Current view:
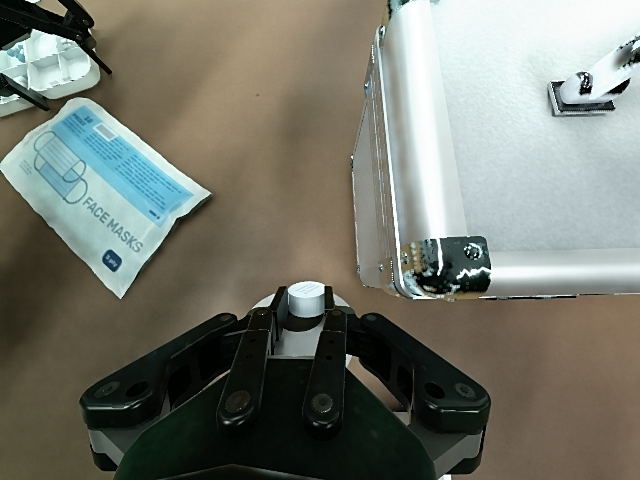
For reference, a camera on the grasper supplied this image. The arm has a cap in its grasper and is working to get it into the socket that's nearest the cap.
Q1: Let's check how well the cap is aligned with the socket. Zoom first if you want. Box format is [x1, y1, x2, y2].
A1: [260, 260, 380, 380]
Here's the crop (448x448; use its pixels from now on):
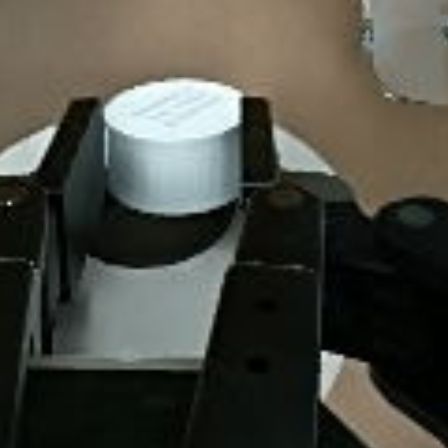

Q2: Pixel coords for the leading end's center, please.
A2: [179, 176]

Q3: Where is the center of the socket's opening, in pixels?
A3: [150, 207]

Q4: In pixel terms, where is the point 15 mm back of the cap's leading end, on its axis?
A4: [177, 108]

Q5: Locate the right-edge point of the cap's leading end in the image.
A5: [250, 171]

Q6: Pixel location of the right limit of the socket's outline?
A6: [225, 202]

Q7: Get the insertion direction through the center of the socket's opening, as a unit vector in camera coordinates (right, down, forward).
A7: [0.01, 0.95, 0.30]

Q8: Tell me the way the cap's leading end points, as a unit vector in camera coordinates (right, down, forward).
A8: [0.02, 0.99, 0.17]

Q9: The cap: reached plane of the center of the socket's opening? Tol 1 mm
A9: no

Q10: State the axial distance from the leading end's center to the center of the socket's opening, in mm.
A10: 9.0 mm

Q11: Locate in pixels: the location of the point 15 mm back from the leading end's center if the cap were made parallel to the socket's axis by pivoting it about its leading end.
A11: [178, 113]

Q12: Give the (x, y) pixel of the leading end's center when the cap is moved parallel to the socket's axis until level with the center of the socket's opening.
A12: [180, 212]

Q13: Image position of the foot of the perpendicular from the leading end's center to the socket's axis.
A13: [148, 171]

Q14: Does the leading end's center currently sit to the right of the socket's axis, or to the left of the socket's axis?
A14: right

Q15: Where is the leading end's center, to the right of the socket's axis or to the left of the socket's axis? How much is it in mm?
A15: right, 6.5 mm

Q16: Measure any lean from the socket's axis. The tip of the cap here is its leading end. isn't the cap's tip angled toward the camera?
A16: yes
